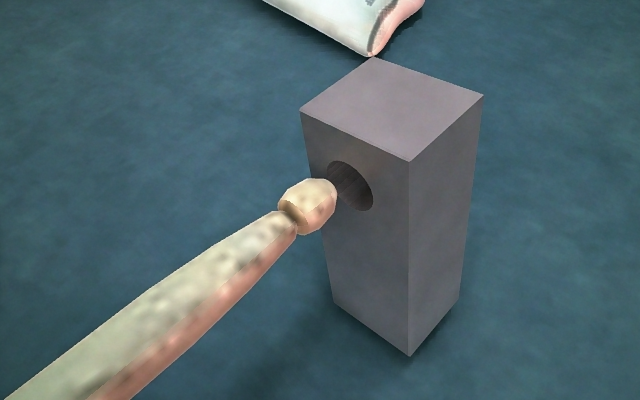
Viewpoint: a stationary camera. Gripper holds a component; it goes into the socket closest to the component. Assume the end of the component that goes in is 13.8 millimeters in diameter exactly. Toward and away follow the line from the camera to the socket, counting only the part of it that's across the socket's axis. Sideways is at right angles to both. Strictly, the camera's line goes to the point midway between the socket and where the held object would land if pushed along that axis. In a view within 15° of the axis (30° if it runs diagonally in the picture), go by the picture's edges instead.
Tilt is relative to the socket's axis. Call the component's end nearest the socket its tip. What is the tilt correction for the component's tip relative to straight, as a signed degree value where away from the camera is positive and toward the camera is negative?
-4°

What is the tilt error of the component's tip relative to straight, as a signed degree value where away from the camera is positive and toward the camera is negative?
+4°

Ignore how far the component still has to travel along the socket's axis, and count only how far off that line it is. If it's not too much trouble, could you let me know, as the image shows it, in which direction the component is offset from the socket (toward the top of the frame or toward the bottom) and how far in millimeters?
Toward the top of the frame, 3.3 mm

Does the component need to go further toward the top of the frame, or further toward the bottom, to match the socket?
Further toward the bottom

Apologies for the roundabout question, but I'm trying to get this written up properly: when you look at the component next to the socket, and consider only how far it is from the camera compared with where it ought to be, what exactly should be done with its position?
Move it closer to the camera
